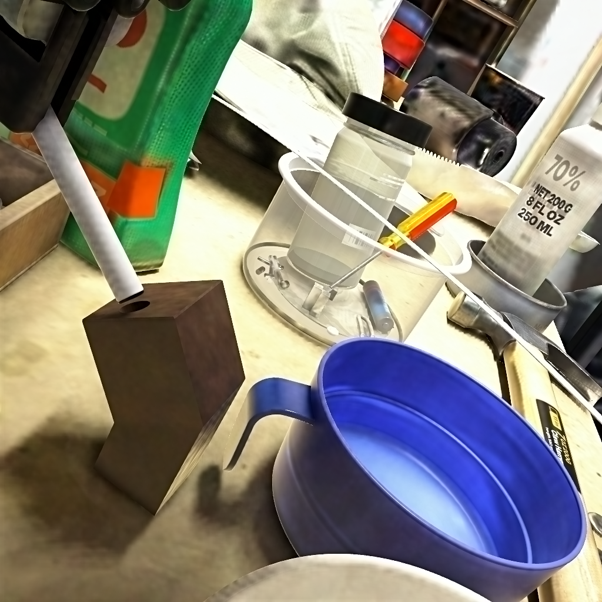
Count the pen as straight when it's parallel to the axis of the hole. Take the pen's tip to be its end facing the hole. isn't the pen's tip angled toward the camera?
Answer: yes
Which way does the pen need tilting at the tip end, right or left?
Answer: Left
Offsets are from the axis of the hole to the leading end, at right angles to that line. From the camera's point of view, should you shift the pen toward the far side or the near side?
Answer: The far side
